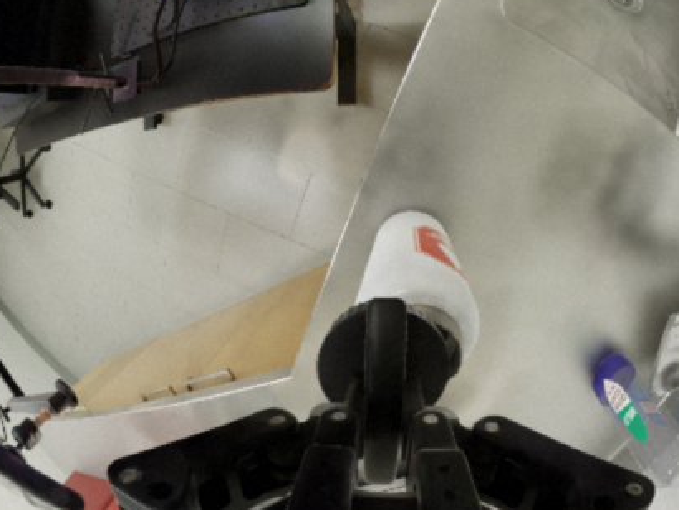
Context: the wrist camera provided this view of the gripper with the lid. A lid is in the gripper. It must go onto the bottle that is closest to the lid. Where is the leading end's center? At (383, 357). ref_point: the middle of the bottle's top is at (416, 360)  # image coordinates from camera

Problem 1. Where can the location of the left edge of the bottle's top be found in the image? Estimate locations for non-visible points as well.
(368, 358)
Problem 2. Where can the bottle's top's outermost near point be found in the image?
(419, 319)
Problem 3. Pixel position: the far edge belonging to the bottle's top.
(413, 394)
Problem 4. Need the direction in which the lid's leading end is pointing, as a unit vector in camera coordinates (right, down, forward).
[0.01, -0.03, 1.00]
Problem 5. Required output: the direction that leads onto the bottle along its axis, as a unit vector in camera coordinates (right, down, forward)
[0.09, -0.29, 0.95]
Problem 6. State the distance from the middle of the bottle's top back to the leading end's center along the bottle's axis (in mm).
10.1
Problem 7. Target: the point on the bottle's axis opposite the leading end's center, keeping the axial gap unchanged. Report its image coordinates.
(416, 370)
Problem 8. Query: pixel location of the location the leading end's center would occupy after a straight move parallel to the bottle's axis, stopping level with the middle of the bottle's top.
(384, 347)
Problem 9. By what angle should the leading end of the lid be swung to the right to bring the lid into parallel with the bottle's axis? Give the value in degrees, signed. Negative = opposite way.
4
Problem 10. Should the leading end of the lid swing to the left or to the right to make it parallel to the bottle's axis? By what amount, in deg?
4° right
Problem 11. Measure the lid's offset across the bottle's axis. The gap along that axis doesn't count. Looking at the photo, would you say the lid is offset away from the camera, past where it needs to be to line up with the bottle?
No
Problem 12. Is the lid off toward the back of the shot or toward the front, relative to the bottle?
Toward the front
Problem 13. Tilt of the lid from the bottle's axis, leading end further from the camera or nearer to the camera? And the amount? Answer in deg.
15° further
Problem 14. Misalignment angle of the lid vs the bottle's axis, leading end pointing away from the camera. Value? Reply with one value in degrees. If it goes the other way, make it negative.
15
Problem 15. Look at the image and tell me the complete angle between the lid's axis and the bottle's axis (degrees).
15
